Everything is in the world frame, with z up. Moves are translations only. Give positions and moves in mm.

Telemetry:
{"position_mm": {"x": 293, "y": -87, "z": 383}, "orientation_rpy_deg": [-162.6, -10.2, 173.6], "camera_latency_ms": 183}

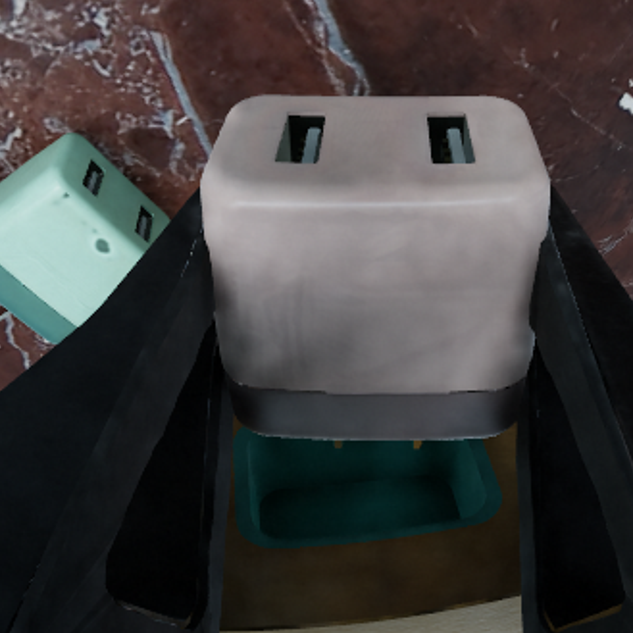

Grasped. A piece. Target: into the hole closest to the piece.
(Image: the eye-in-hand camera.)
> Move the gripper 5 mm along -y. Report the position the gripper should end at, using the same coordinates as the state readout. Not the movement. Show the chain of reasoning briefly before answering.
Now at {"x": 293, "y": -87, "z": 383}
Move by {"x": 0, "y": -5, "z": 0}
x: 293 + 0 = 293
y: -87 - 5 = -92
z: 383 + 0 = 383
Answer: {"x": 293, "y": -92, "z": 383}
